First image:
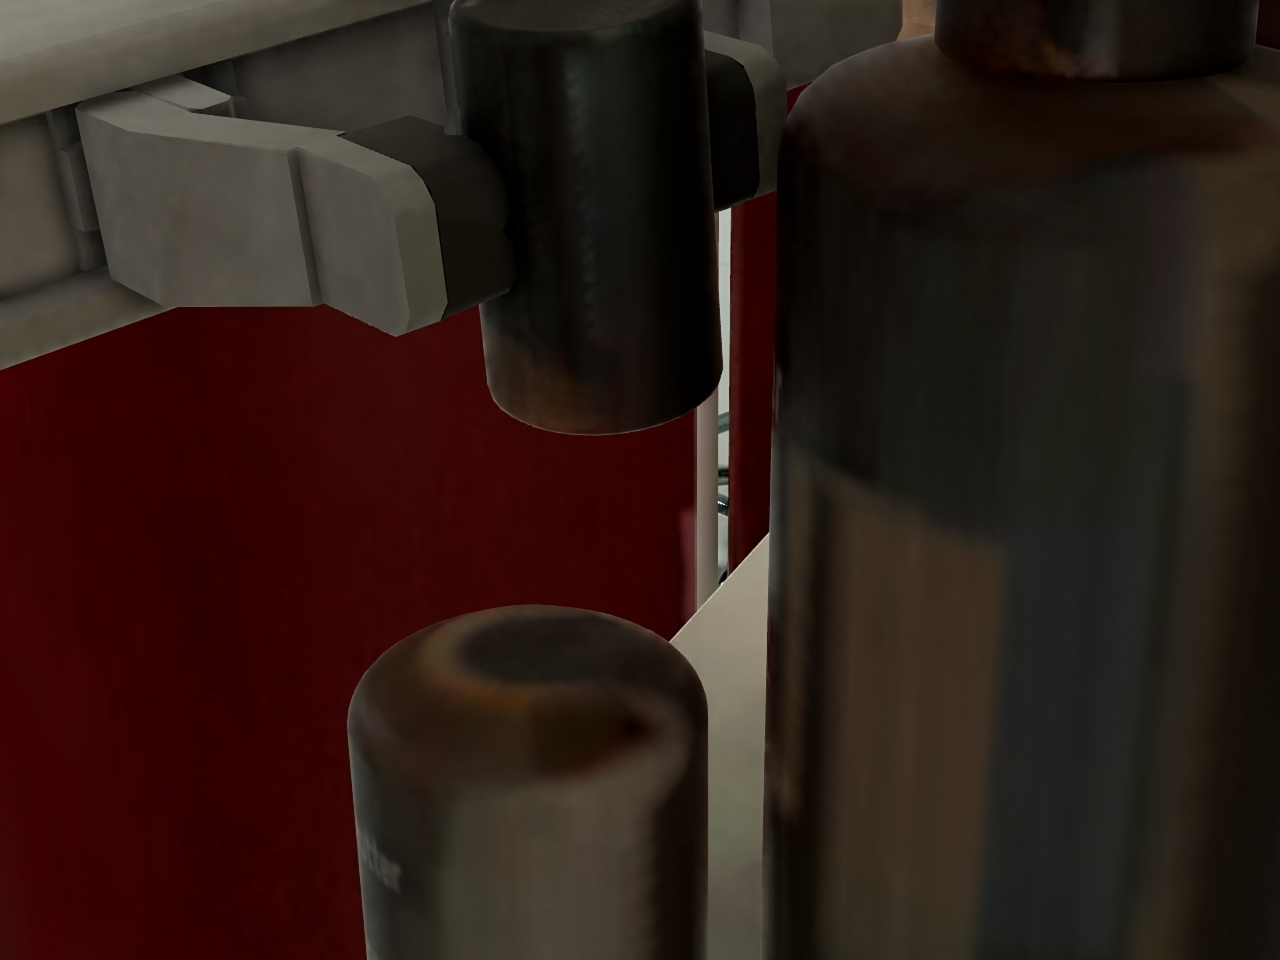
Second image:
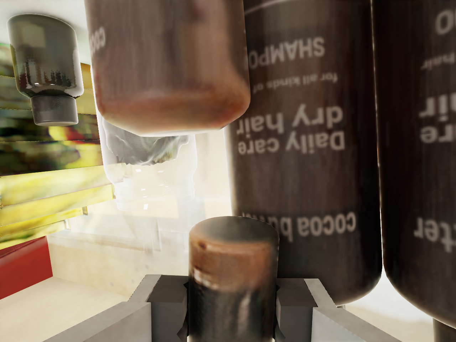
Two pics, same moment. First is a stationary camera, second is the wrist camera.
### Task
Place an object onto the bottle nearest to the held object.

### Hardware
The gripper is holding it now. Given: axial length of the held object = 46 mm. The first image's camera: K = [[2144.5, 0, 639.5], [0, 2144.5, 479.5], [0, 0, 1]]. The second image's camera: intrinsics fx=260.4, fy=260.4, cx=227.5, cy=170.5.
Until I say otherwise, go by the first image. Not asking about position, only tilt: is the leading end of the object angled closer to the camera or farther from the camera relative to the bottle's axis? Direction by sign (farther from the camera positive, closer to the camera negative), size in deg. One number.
7
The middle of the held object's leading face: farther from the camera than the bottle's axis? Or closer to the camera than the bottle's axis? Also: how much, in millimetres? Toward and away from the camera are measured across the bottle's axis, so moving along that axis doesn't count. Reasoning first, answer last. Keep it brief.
The first image: leading end at (606, 382), bottle at (527, 648)
The second image: leading end at (234, 228), bottle at (181, 133)
Let g be the gap along the axis, d the offset away from the first image's camera, and s the offset to the right in the first image
s ≈ 10.0 mm
In the first image it looks 30.3 mm out along the axis: 0.89 g + 0.46 d - 0.01 s = 30.3
In the second image it looks 29.8 mm out along the axis: 1.0 g - 0.07 d + 0.03 s = 29.8
Solving: g = 30.1 mm, d = 7.9 mm
So: 7.9 mm farther
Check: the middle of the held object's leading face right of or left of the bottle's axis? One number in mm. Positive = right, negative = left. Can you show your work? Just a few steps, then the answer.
Leading end at (606, 382), bottle at (527, 648)
Gap along the axis ≈ 30.1 mm
Pushed straight on, it lands at (609, 615)
Its miss has a component of 83.3 px right
Scale that way ≈ 8.37 px/mm
Offset = 83.3 / 8.37 = 10.0 mm
So: 10.0
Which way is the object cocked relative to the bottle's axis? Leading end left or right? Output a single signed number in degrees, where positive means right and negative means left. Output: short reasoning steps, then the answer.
Leading end at (606, 382)
30 mm back along its center line: (586, 139)
If it were straight, that would be at (602, 127)
The difference has a component of 17.0 px left
At about 9.13 px/mm, that's 17.0 / 9.13 = 1.9 mm
Its rear end leans asin(1.9 / 30) = 4° that way, so its leading end points right
So: 4
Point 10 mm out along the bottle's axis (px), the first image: (524, 571)
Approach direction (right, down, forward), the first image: [0.01, 0.92, 0.39]
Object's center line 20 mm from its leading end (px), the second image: (232, 289)
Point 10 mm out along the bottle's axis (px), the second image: (185, 166)
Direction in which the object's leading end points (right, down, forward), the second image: [0.03, -0.99, -0.15]
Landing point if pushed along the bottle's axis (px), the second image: (224, 128)
